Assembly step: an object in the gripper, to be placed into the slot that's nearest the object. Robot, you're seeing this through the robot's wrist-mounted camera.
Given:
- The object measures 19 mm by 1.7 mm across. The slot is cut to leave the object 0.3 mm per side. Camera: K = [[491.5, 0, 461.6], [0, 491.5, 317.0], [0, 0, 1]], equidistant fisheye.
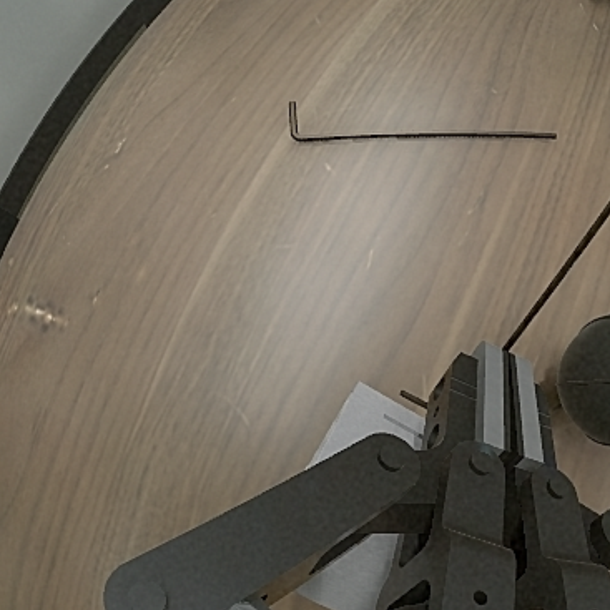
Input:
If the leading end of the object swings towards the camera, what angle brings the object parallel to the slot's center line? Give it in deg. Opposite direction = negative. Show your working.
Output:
If it were straight, the object would be seen about 61° from end-on
It's seen about 47° from end-on
Its tail end leans 61 - 47 = 14° nearer to the camera, so its leading end points further from the camera
So: 14
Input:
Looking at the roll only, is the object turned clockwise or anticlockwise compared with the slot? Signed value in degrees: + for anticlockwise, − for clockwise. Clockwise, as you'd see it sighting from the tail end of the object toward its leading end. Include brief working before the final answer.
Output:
Across its leading end, its midline runs from (398, 395) to (452, 421)
Matched to the slot, that would run from (398, 394) to (452, 422)
So it's rolled about 2° anticlockwise
So: 2
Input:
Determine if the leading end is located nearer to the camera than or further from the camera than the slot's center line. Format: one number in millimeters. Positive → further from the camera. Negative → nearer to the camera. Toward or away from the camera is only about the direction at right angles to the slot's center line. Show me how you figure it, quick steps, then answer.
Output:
Leading end at (425, 408), slot at (411, 431)
Gap along the axis ≈ 8.0 mm
Pushed straight in, it lands at (412, 427)
Its miss has a component of 4.0 px further from the camera
Scale that way ≈ 1.7 px/mm
Offset = 4.0 / 1.7 = 2.4 mm
So: 2.4
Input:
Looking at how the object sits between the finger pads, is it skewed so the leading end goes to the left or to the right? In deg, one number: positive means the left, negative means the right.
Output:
0
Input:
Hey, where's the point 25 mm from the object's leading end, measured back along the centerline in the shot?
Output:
(464, 353)
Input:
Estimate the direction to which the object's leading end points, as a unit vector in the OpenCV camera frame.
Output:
[-0.47, 0.71, 0.52]
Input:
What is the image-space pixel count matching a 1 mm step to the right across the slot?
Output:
3.3
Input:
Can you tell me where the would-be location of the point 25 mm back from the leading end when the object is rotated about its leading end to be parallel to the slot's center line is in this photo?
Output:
(469, 345)
